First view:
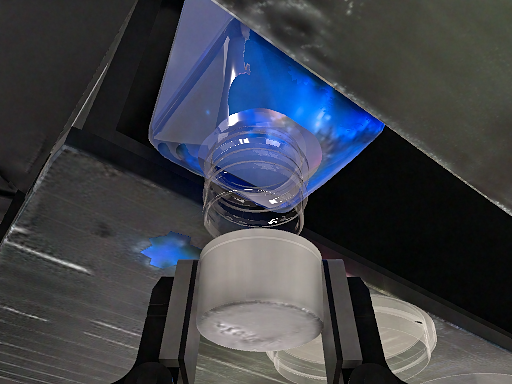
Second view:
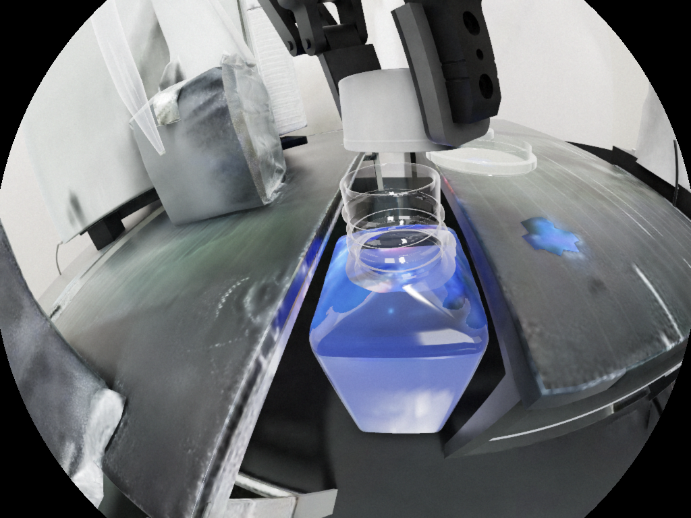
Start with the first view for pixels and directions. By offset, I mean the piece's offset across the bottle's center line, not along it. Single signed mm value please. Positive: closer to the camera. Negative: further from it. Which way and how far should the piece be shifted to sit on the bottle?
10
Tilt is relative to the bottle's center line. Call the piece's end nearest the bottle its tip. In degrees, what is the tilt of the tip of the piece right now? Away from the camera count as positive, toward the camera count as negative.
-4.2°
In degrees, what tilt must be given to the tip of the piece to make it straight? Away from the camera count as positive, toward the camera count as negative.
+4.2°
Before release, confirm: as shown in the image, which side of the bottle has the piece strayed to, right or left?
Right
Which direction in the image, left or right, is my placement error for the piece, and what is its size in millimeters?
Right, 3 mm
